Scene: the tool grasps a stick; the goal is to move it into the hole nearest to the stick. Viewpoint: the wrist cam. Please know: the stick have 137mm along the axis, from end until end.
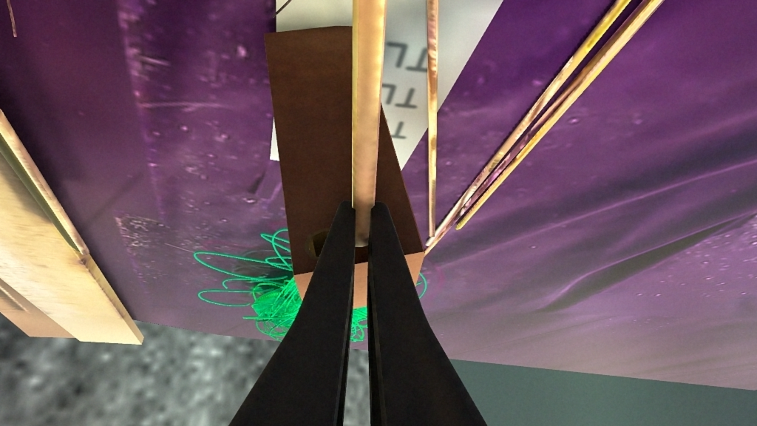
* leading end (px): (362, 241)
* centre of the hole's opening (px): (328, 243)
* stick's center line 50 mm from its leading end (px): (366, 90)
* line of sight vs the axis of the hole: 26.9 degrees
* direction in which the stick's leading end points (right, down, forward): [-0.05, 0.50, 0.87]
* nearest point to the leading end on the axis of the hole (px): (327, 237)
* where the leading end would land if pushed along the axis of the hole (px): (362, 248)
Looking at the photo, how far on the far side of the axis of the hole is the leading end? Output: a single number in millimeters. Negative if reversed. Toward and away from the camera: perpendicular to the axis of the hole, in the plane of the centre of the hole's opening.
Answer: -2
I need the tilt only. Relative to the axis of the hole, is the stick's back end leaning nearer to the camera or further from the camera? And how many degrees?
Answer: nearer, 0.7 degrees
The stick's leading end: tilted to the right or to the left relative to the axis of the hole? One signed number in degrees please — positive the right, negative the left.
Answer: -0.7
